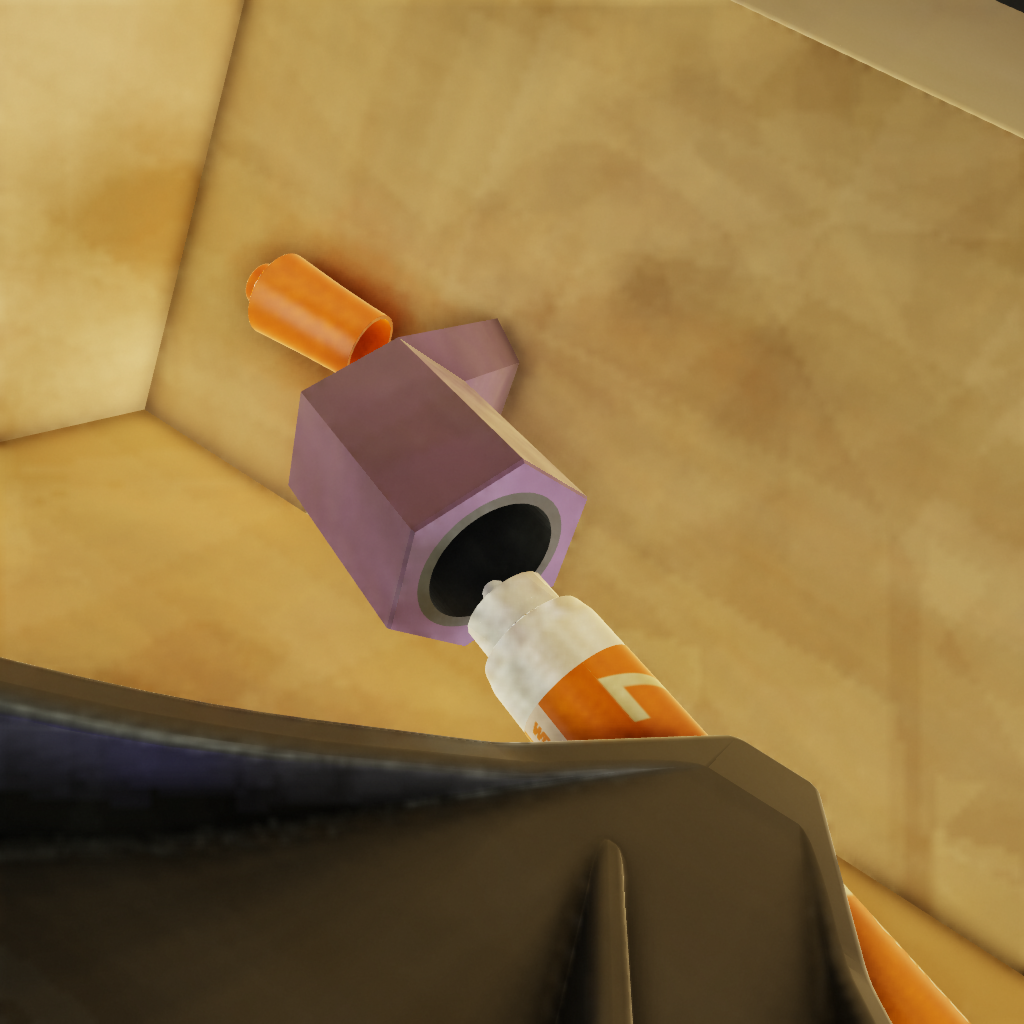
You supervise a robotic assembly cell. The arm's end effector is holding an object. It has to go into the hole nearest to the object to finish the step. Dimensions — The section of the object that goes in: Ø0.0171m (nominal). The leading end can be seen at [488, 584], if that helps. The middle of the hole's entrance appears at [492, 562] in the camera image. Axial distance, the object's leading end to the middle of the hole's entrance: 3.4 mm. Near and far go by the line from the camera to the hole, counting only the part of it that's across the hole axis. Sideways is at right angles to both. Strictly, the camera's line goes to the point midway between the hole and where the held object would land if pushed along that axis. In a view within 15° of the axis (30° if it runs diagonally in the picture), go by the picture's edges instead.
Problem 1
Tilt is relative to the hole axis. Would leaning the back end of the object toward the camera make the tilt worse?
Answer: No

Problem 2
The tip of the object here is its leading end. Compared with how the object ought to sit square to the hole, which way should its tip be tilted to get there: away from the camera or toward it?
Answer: Away from the camera

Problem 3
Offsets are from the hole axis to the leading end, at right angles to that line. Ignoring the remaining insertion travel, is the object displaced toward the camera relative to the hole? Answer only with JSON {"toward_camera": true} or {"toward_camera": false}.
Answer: {"toward_camera": true}

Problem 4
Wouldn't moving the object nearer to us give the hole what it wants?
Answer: No

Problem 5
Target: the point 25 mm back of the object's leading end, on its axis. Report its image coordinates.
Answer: [603, 722]

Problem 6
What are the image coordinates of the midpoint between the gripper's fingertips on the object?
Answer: [716, 814]

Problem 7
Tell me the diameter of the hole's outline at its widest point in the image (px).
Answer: 145 px

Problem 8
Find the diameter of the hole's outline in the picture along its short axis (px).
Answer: 81 px

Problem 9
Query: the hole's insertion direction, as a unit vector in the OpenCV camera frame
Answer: [-0.56, -0.59, 0.59]

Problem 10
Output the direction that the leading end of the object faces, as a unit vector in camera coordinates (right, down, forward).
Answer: [-0.59, -0.65, 0.48]

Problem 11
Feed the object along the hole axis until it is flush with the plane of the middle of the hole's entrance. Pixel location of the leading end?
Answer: [475, 569]

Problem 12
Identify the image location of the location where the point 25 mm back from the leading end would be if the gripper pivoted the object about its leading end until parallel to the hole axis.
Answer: [598, 715]
